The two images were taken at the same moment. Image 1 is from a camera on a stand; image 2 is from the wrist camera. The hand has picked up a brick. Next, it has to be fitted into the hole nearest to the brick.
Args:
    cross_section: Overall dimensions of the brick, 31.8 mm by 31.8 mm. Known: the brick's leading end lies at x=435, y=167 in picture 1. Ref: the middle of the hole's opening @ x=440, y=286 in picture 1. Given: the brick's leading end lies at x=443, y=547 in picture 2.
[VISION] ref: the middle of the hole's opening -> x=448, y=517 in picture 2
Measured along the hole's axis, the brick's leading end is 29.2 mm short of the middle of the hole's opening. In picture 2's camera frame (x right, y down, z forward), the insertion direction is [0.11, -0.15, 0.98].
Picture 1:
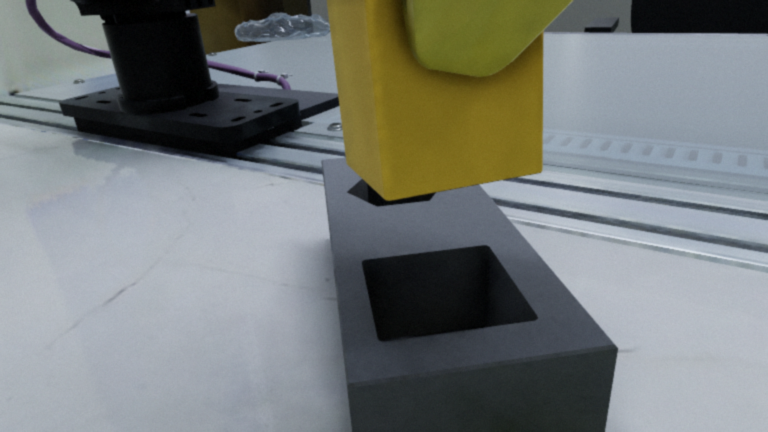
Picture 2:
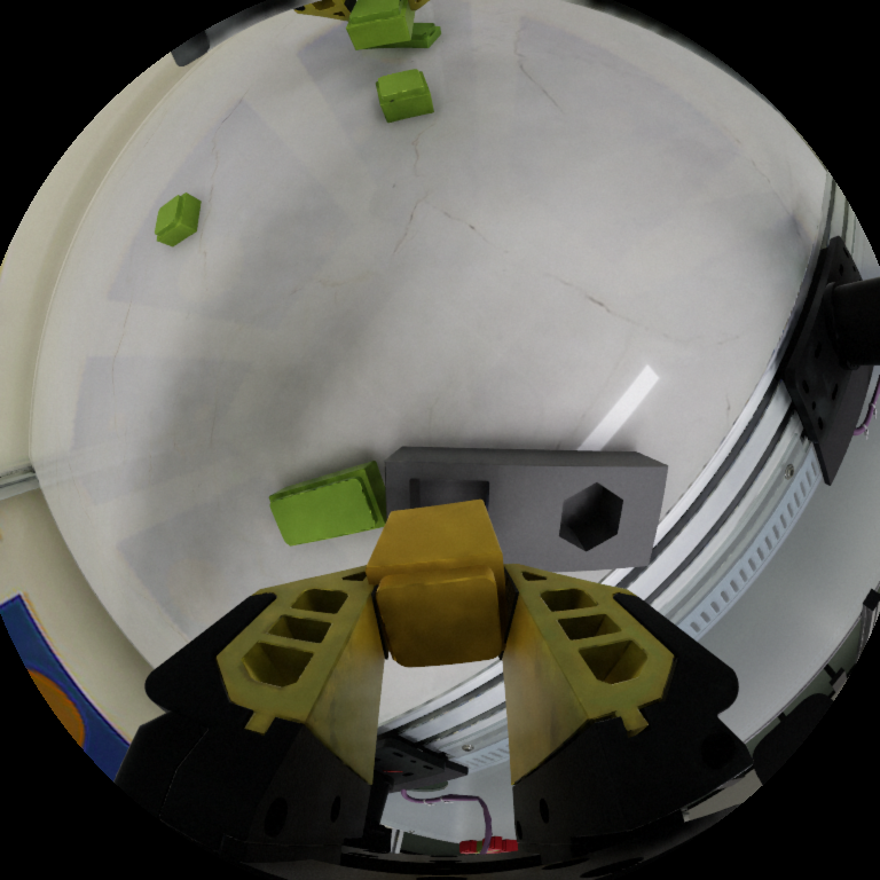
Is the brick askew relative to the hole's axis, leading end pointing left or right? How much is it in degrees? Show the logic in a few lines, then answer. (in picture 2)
Leading end at x=443, y=547
30 mm back along its center line: x=442, y=596
If it were straight, that would be at x=431, y=597
The difference has a component of 10.0 px right
At about 3.77 px/mm, that's 10.0 / 3.77 = 2.7 mm
Its back end leans asin(2.7 / 30) = 5° that way, so its leading end points left
Answer: Left, 5°
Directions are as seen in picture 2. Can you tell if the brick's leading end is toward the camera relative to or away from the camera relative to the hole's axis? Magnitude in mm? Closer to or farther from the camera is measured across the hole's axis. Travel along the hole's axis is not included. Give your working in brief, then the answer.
Picture 2: leading end at x=443, y=547, hole at x=448, y=517
Picture 1: leading end at x=435, y=167, hole at x=440, y=286
Let g be the gap along the axis, d the offset away from picture 2's camera, and s the offset to the right in picture 2
s ≈ 0.4 mm
In picture 2 it looks 10.9 mm out along the axis: 0.39 g + 0.92 d = 10.9
In picture 1 it looks 24.8 mm out along the axis: 0.84 g + 0.03 d + 0.54 s = 24.8
Solving: g = 29.3 mm, d = -0.6 mm
Answer: Toward, 0.6 mm
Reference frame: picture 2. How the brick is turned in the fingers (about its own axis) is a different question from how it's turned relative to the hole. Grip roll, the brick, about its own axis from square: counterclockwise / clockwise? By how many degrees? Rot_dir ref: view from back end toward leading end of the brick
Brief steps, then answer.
Across its leading end, its midline runs from x=398, y=552 to x=488, y=540
Square in the fingers, that would run from x=397, y=545 to x=488, y=547
So it's rolled about 10° counterclockwise
Answer: Counterclockwise, 10°
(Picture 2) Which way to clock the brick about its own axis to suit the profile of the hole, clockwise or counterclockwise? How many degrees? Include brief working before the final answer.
Across its leading end, its midline runs from x=398, y=552 to x=488, y=540
Matched to the hole, that would run from x=397, y=546 to x=488, y=547
So it's rolled about 9° counterclockwise
Answer: Clockwise, 9°
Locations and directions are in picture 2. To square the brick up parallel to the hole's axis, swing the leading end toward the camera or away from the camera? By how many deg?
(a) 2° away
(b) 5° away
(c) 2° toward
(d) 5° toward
c
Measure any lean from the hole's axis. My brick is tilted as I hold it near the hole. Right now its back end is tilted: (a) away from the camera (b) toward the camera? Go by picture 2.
b
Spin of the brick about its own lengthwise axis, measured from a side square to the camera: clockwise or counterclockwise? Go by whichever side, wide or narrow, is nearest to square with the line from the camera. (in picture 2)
Counterclockwise
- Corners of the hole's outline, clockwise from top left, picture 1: x=361, y=260, x=488, y=244, x=540, y=319, x=378, y=342
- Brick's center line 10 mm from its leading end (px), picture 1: x=432, y=120
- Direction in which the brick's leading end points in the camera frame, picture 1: [0.09, 0.94, 0.34]
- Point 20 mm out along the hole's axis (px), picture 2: x=444, y=537
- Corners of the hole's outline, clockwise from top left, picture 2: x=409, y=478, x=489, y=480, x=485, y=552, x=410, y=548
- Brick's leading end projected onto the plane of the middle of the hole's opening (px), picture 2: x=449, y=516
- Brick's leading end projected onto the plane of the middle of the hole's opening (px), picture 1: x=438, y=286
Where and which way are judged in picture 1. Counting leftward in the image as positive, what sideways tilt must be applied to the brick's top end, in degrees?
-2°
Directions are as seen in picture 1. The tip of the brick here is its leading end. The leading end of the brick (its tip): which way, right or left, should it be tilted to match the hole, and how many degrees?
Left, 2°
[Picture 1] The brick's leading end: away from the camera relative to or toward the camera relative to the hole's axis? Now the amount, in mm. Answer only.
Away, 0.3 mm
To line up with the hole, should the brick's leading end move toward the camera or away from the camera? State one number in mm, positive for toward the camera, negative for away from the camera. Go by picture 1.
0.3
